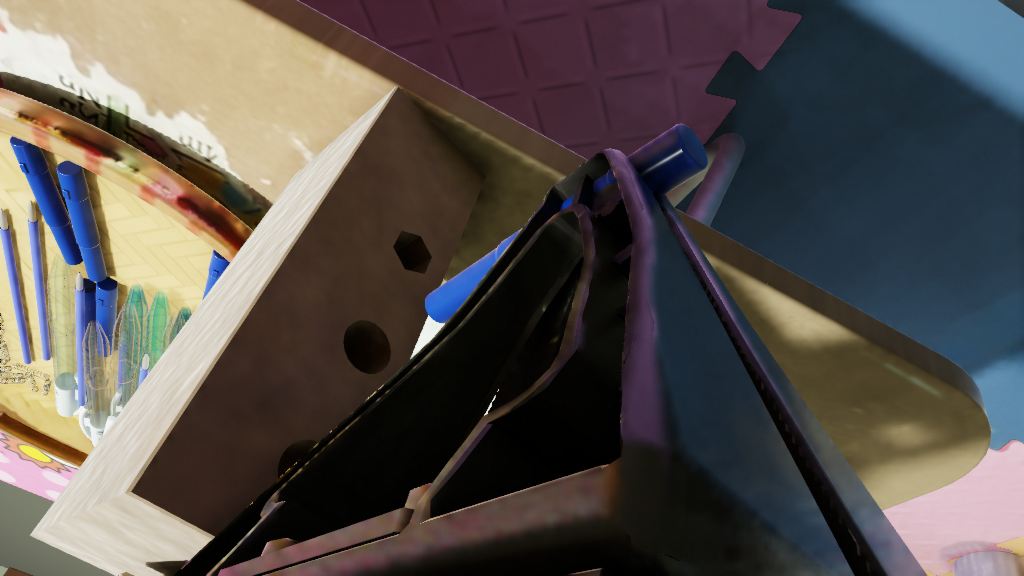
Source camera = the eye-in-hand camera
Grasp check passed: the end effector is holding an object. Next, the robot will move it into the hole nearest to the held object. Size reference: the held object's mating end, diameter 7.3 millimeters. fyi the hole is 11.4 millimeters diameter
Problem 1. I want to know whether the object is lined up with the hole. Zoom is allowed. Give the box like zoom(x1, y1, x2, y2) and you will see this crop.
zoom(270, 240, 520, 490)
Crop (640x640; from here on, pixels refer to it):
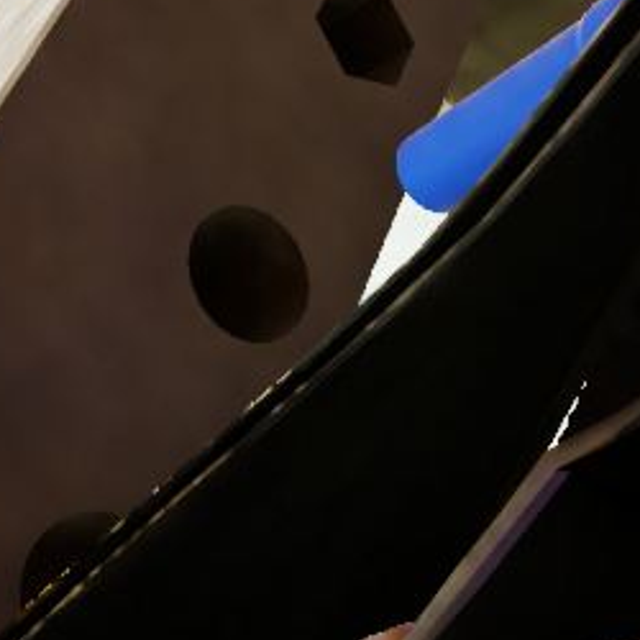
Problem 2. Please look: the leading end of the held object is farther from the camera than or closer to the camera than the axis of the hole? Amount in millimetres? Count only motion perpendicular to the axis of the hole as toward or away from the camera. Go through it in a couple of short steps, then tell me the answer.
Leading end at [429, 175], hole at [250, 273]
Gap along the axis ≈ 20.9 mm
Pushed straight in, it lands at [261, 261]
Its miss has a component of 15.6 px farther from the camera
Scale that way ≈ 9.82 px/mm
Offset = 15.6 / 9.82 = 1.6 mm
So: Farther, 1.6 mm
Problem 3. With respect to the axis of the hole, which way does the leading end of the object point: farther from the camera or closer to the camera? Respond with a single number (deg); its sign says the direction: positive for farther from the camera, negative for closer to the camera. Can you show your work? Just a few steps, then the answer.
If it were straight, the object would be seen about 46° from end-on
It's seen about 46° from end-on
Its tail end leans 46 - 46 = 0°
So: 0
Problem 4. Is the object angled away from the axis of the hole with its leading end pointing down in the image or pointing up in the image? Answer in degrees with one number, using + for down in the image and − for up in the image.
4
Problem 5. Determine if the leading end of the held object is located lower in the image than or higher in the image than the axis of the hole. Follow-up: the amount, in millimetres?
Higher, 0.5 mm
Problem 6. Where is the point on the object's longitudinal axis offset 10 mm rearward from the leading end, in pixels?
[516, 120]
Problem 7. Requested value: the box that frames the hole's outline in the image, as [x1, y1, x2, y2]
[188, 205, 308, 343]
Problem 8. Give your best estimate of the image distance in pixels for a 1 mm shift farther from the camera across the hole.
9.9
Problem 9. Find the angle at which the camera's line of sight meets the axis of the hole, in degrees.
39°
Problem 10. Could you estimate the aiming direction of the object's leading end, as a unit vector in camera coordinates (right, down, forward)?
[-0.68, 0.41, 0.61]
